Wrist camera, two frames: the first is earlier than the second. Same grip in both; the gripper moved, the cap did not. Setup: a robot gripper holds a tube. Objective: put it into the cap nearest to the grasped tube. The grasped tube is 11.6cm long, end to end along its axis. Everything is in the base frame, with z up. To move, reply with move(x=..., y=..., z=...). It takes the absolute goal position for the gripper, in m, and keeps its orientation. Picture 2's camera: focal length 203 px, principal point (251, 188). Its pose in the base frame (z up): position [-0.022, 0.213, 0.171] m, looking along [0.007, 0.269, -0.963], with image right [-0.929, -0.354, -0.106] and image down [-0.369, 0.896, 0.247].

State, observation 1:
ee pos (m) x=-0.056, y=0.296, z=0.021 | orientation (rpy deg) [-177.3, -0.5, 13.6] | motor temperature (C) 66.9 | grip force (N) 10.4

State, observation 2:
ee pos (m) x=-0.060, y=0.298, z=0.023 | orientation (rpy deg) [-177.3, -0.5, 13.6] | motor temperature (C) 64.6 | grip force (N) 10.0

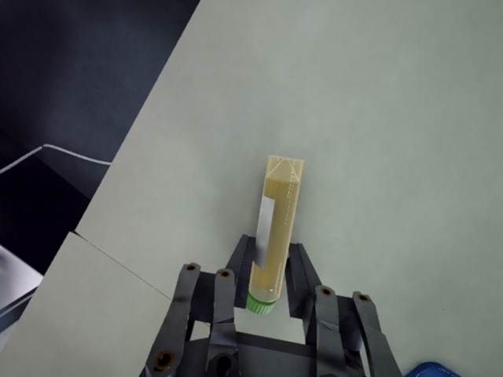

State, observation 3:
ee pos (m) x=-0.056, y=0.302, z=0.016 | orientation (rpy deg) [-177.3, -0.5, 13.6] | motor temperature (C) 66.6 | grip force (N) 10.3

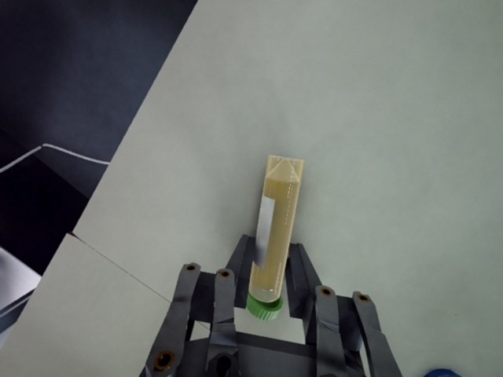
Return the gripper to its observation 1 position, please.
move(x=-0.056, y=0.296, z=0.021)

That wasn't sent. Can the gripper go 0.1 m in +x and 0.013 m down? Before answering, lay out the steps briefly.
Now at x=-0.056, y=0.302, z=0.016
Move by x=0.100, y=0.000, z=-0.013
x: -0.056 + 0.100 = 0.044
y: 0.302 + 0.000 = 0.302
z: 0.016 - 0.013 = 0.003
Final answer: move(x=0.044, y=0.302, z=0.003)

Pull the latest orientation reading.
[-177.3, -0.5, 13.6]
